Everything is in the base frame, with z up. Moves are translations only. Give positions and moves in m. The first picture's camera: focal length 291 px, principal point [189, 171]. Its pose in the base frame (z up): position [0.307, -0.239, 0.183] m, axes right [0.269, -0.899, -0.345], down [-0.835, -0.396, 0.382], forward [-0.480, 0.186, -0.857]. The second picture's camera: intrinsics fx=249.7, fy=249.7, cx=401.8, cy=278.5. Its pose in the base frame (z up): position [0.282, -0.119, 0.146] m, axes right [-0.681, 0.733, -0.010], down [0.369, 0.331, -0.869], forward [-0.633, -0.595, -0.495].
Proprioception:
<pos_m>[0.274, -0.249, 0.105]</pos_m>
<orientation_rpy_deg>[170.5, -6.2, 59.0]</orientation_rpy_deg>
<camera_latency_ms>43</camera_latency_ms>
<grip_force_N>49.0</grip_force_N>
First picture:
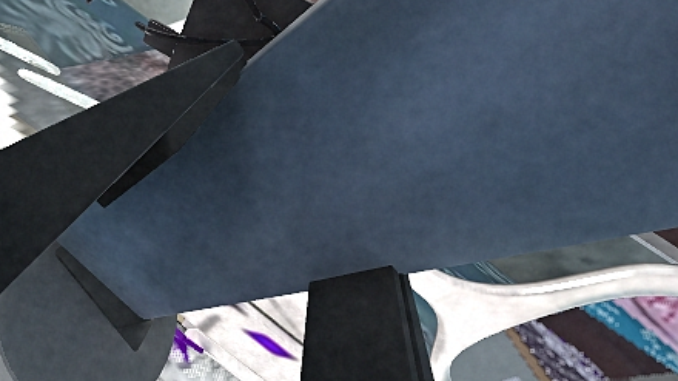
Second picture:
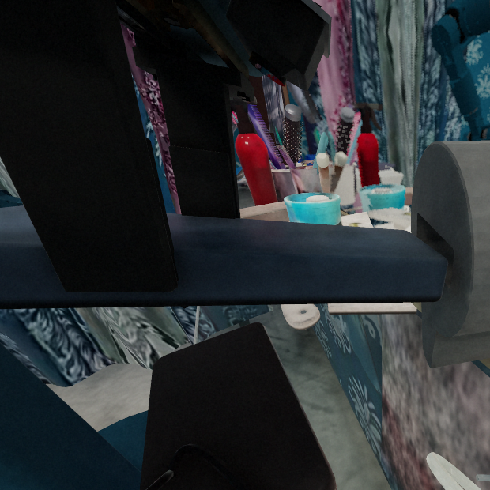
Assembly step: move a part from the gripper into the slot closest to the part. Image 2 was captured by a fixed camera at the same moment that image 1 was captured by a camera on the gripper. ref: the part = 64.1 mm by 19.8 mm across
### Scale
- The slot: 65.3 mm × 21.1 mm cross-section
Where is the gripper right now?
[0.274, -0.249, 0.105]
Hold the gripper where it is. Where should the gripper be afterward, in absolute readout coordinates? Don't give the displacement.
[0.274, -0.249, 0.105]
